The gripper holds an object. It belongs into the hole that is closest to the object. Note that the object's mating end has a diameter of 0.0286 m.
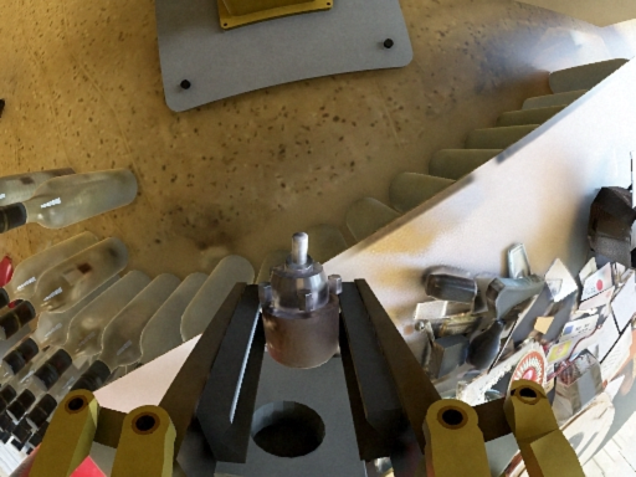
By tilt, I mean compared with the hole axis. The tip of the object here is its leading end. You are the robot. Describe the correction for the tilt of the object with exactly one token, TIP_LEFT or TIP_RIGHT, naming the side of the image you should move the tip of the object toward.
TIP_LEFT

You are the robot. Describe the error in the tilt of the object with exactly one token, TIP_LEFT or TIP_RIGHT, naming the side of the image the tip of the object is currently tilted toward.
TIP_RIGHT

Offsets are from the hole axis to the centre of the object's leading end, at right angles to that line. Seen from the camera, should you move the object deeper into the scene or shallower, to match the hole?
Shallower

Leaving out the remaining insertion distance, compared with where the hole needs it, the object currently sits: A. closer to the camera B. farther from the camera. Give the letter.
B

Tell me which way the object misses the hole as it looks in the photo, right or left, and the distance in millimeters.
Right, 3.1 millimeters

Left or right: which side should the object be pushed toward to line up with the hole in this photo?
left
